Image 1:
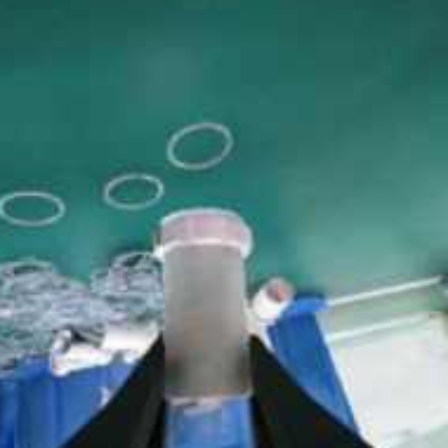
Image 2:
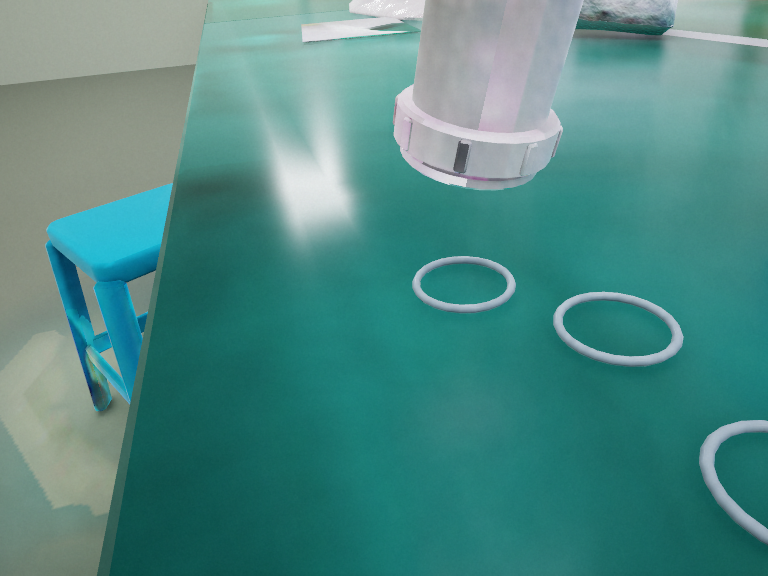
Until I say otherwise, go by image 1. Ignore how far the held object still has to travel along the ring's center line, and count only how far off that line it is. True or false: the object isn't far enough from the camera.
True
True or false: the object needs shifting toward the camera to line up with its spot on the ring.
False
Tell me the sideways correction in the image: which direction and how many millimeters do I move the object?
Right, 5.8 mm
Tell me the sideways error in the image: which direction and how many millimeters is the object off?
Left, 5.8 mm
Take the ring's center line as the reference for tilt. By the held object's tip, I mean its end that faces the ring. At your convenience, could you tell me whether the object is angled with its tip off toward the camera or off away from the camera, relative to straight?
Toward
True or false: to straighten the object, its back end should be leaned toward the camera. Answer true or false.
true
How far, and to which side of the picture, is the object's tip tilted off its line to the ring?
11° to the right
